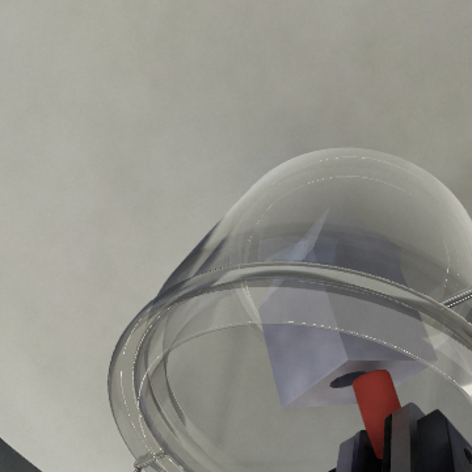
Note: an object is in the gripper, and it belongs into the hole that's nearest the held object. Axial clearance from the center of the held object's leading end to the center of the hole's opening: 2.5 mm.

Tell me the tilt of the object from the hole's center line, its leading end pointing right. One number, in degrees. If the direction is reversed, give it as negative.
0
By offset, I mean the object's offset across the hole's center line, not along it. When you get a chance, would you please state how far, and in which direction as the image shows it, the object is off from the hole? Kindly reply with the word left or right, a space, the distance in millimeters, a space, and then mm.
right 5.1 mm
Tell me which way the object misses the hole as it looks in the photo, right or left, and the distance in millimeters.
Right, 5.1 millimeters
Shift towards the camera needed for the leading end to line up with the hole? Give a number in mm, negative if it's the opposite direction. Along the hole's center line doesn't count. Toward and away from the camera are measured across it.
-5.1
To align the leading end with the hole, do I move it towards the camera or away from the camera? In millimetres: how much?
away, 5.1 mm
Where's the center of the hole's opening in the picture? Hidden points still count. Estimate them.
(348, 379)
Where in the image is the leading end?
(370, 376)
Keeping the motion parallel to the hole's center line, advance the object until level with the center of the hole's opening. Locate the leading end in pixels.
(366, 367)
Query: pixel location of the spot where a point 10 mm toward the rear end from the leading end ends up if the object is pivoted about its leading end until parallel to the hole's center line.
(383, 415)
